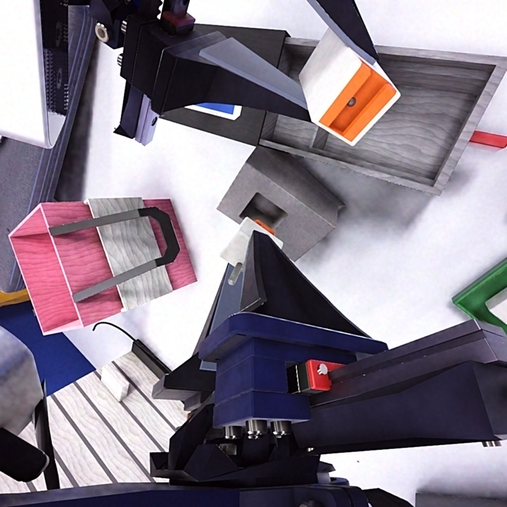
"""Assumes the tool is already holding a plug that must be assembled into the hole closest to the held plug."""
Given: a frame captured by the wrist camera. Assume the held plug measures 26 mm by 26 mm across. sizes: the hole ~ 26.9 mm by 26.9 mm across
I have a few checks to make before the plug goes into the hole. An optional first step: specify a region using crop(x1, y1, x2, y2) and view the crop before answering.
crop(210, 140, 370, 300)
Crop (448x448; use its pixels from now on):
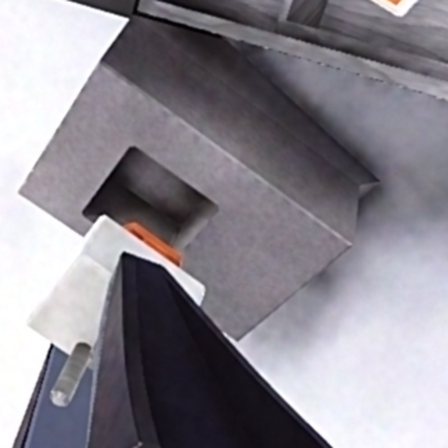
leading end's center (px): (132, 267)
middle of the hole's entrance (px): (148, 211)
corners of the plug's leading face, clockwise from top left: (128, 215), (190, 259), (136, 313), (80, 274)
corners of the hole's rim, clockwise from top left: (131, 143), (221, 207), (162, 270), (79, 214)
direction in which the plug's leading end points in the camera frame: [0.30, -0.64, 0.71]
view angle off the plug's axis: 41 deg

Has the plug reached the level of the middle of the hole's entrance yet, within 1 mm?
no
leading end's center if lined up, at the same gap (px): (114, 284)
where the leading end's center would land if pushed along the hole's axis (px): (165, 193)
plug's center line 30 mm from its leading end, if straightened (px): (90, 362)

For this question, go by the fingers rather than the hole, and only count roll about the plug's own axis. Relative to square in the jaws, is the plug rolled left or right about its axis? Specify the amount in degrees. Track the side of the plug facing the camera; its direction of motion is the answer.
right, 2 deg

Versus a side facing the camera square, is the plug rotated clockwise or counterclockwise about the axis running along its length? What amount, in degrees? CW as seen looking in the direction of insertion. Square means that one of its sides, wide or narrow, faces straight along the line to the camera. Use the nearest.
clockwise, 12 deg

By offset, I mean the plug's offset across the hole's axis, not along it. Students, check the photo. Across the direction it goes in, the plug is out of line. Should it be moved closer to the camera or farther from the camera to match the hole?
Farther

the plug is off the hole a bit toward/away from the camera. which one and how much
toward, 7 mm

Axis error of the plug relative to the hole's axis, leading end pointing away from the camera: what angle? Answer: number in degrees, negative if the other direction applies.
0

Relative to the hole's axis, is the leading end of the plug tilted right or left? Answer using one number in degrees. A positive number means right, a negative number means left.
+1
